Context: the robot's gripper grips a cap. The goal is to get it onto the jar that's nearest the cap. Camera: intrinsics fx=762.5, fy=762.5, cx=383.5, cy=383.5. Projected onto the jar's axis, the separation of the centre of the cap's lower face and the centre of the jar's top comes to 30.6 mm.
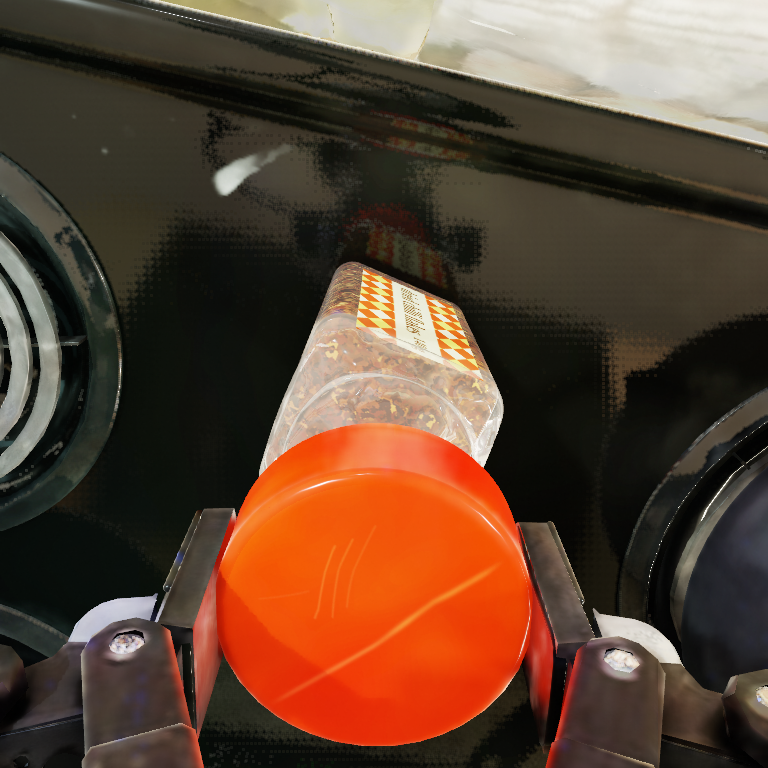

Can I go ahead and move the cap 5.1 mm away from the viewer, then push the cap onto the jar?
Yes. It's already straight, so go ahead.
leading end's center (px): (375, 554)
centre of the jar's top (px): (378, 505)
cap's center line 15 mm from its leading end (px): (373, 598)
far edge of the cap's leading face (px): (370, 673)
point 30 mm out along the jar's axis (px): (375, 575)
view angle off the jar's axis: 28°
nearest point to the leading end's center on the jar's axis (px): (375, 577)
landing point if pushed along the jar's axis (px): (377, 485)
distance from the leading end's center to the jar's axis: 5.1 mm
